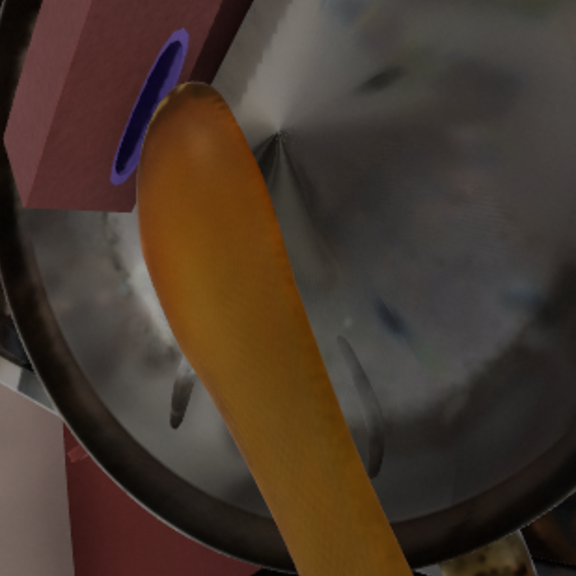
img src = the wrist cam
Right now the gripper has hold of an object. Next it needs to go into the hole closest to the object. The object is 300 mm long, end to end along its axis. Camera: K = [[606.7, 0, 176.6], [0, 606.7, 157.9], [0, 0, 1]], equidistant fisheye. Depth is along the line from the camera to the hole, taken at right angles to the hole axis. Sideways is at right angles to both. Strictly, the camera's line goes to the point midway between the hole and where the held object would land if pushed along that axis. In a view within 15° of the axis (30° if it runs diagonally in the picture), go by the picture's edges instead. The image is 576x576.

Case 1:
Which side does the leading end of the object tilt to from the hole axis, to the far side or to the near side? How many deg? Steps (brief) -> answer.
If it were straight, the object would be seen about 40° from end-on
It's seen about 32° from end-on
Its rear end leans 40 - 32 = 8° to the near side, so its leading end points to the far side
Final answer: Far side, 8 degrees
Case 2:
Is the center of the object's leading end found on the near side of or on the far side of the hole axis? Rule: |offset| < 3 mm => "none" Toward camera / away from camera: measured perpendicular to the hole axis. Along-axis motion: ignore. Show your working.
Leading end at (153, 123), hole at (148, 111)
Gap along the axis ≈ 3.2 mm
Pushed straight in, it lands at (149, 117)
Its miss has a component of 5.1 px to the far side
Scale that way ≈ 2.96 px/mm
Offset = 5.1 / 2.96 = 1.7 mm
Final answer: none
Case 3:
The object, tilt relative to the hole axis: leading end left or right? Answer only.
Right
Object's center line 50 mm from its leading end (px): (209, 250)
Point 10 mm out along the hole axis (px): (162, 133)
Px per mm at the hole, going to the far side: 3.0
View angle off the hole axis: 39 degrees
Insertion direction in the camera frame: [-0.38, -0.58, 0.72]
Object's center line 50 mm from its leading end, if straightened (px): (241, 259)
